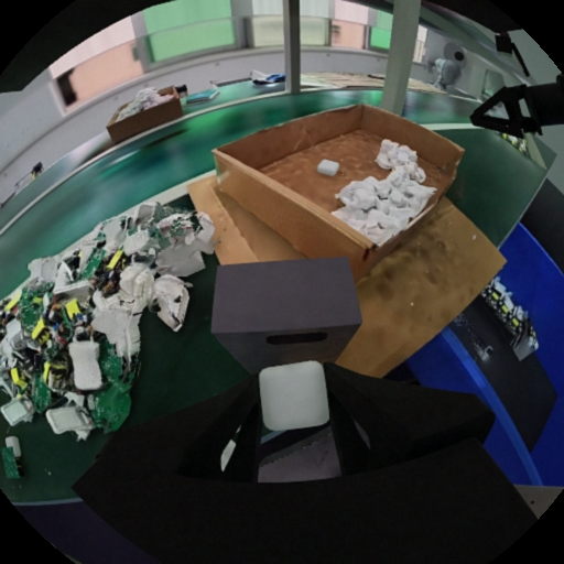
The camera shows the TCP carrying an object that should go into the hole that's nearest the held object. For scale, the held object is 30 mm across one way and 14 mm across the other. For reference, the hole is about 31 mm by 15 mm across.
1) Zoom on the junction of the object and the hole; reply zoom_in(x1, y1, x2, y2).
zoom_in(220, 290, 400, 470)
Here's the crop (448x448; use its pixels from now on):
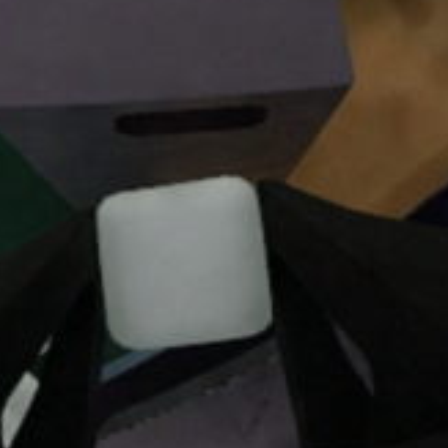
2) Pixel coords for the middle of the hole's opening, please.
[191, 121]
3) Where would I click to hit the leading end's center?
[173, 186]
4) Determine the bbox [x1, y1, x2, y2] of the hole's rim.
[112, 105, 269, 135]
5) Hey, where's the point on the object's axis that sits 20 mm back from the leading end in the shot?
[188, 290]
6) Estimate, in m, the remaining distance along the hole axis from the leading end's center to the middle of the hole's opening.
0.0137 m
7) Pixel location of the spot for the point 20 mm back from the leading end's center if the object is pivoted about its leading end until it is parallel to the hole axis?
[180, 291]
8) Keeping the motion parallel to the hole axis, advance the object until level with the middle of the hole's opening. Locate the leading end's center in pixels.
[169, 118]
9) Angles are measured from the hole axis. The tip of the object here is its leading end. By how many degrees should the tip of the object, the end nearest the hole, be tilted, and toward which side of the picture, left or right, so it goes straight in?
4.1° to the right
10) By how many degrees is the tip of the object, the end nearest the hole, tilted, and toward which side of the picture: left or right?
4.1° to the left
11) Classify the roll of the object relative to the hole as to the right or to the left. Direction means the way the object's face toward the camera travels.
Left
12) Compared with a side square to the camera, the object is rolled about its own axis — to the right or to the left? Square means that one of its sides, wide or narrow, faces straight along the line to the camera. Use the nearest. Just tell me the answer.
Left
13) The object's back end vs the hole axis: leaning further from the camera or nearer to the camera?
Further
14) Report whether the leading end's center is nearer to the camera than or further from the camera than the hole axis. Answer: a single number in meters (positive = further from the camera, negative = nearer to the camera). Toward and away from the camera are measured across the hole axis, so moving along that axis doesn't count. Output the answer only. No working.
-0.0029
